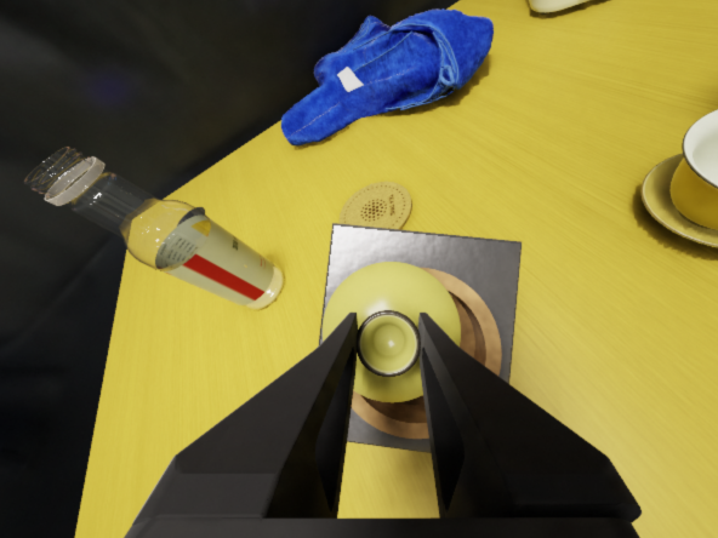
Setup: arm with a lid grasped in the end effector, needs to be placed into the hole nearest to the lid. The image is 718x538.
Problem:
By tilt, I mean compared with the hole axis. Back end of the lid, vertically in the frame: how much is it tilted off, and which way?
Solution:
2°, up
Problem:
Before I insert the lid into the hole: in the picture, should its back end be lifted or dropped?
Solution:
Dropped
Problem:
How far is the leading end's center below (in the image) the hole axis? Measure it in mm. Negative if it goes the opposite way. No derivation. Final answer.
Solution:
-12
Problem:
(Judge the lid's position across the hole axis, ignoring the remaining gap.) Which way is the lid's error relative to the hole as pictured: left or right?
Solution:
Left
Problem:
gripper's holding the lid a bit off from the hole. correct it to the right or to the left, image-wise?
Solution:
to the right
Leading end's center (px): [390, 330]
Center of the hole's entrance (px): [415, 351]
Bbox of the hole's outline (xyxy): [346, 282, 485, 422]
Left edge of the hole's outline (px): [345, 351]
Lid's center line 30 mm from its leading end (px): [388, 342]
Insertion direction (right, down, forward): [0.04, 0.04, 1.00]
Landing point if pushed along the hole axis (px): [390, 329]
